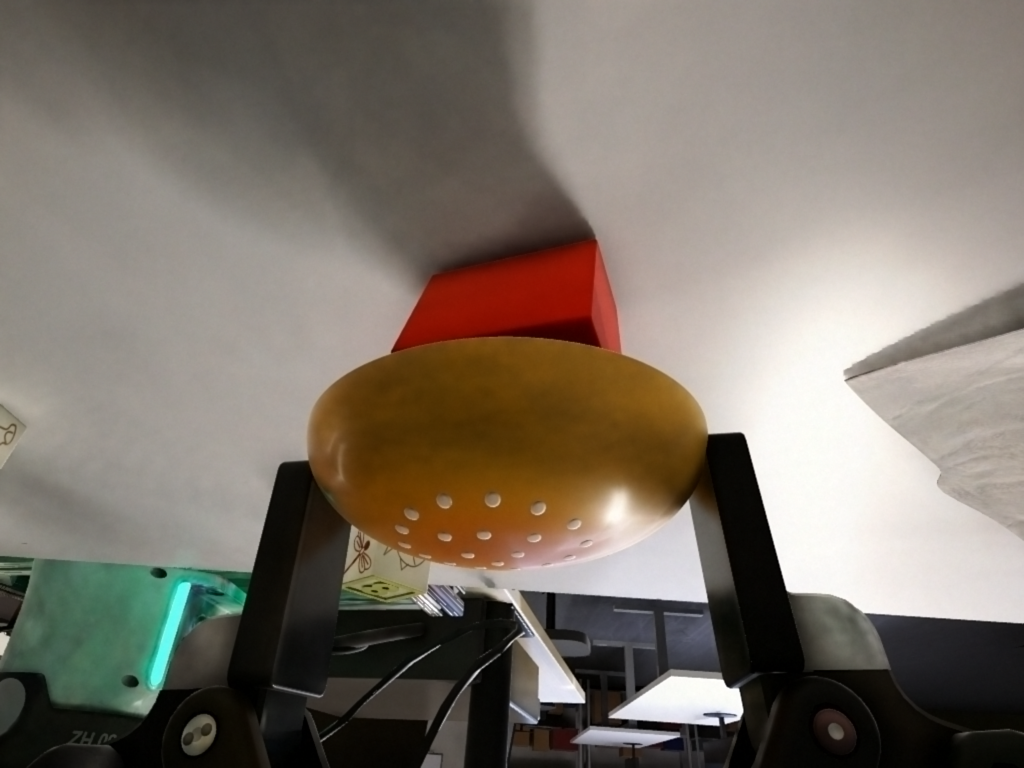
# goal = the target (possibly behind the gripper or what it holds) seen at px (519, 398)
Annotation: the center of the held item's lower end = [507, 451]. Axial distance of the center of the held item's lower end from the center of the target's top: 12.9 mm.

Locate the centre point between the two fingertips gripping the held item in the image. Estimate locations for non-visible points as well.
[510, 435]

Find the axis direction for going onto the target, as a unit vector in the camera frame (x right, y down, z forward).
[0.06, -0.81, 0.58]

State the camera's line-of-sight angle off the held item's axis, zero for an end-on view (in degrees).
64°

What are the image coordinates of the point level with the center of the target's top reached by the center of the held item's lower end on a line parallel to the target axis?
[511, 396]

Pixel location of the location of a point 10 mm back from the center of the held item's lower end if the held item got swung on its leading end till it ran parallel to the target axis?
[504, 499]

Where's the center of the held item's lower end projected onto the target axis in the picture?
[516, 453]

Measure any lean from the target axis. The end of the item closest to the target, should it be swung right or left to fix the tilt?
It should be swung right.

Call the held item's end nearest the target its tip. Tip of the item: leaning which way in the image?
Left

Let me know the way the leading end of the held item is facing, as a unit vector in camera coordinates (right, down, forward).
[0.00, -0.84, 0.54]

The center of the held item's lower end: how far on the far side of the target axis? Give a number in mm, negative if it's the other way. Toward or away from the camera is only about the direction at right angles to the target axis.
-0.5

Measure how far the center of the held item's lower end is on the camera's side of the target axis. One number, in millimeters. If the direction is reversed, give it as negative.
0.5

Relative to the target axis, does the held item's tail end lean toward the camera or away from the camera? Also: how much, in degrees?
away, 3°

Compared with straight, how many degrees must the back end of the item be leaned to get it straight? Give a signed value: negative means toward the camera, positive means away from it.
-3°

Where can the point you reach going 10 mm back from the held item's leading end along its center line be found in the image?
[507, 500]

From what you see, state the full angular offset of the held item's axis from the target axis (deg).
4°
